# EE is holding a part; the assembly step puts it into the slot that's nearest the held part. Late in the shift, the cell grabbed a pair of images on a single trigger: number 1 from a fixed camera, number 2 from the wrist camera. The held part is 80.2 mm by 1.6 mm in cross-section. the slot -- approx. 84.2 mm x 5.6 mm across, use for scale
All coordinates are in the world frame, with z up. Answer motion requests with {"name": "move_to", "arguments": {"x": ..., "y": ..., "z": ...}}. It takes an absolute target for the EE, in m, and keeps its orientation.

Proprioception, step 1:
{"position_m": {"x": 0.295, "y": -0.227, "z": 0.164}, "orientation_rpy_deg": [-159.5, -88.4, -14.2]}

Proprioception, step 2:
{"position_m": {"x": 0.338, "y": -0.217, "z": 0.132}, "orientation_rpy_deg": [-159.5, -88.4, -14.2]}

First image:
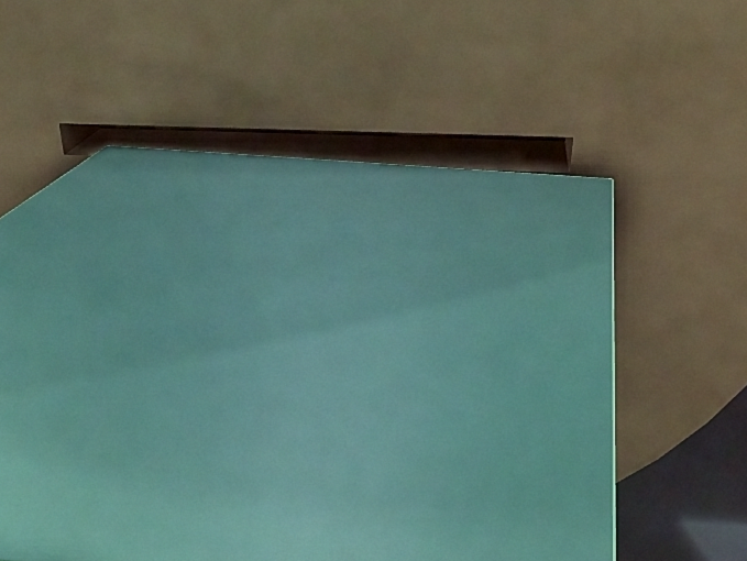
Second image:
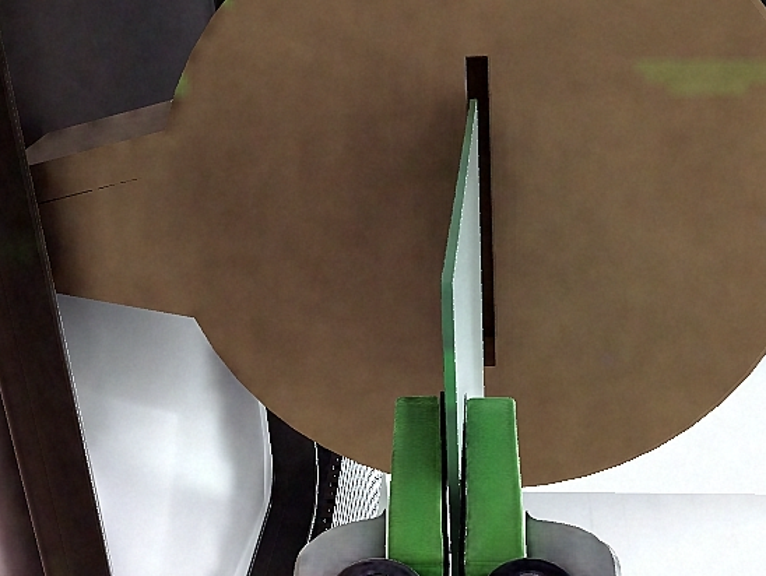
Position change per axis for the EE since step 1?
{"x": 0.043, "y": 0.010, "z": -0.032}
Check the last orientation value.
[-159.5, -88.4, -14.2]
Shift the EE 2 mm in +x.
{"name": "move_to", "arguments": {"x": 0.340, "y": -0.217, "z": 0.132}}
